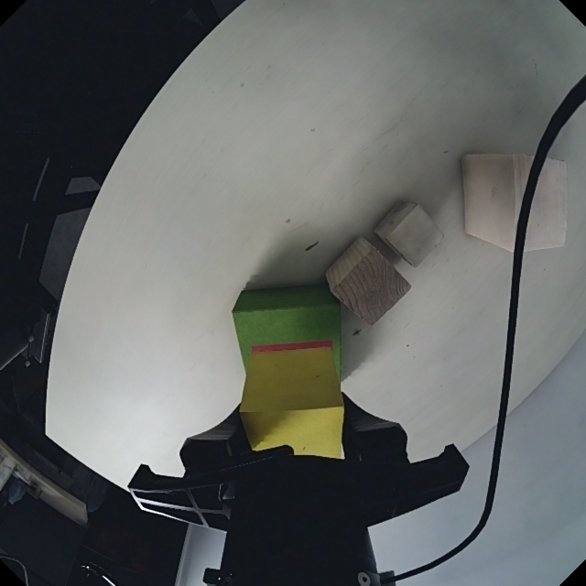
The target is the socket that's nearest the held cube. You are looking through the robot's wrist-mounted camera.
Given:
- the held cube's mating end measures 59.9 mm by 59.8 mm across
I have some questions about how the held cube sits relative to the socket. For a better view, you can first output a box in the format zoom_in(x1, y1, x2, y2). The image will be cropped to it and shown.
zoom_in(190, 240, 430, 480)
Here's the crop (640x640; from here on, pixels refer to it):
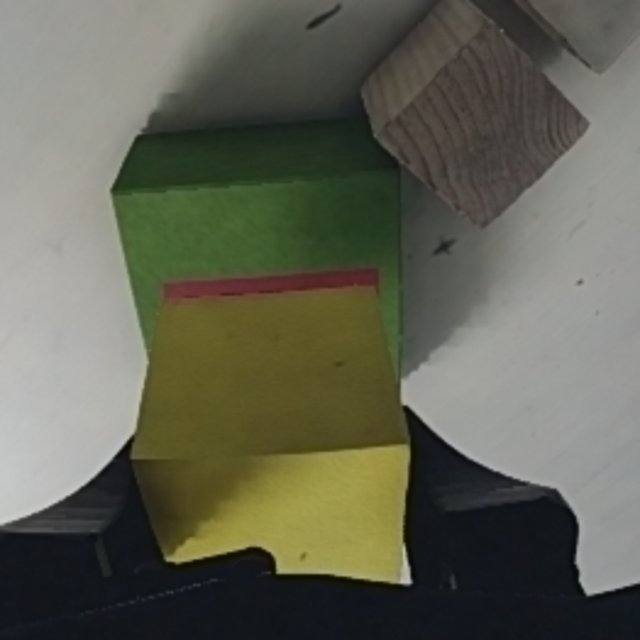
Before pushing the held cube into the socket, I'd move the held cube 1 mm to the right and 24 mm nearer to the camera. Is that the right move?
No. That move goes the wrong way. Move the held cube 1 mm to the right and 24 mm further from the camera. Then push it straight in.
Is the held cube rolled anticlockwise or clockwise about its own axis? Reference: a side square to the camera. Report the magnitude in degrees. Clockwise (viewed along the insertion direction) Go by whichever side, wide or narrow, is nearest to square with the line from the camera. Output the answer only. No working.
anticlockwise, 3.1 degrees
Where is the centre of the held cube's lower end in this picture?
(274, 373)
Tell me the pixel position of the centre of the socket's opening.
(278, 360)
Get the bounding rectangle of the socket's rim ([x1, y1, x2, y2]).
[180, 283, 365, 423]
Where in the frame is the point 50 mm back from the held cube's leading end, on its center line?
(278, 503)
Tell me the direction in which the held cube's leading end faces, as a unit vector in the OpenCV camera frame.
[-0.02, -0.39, 0.92]
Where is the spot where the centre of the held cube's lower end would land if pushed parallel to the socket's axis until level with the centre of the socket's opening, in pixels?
(274, 304)
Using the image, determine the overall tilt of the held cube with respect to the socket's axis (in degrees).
1.4 degrees
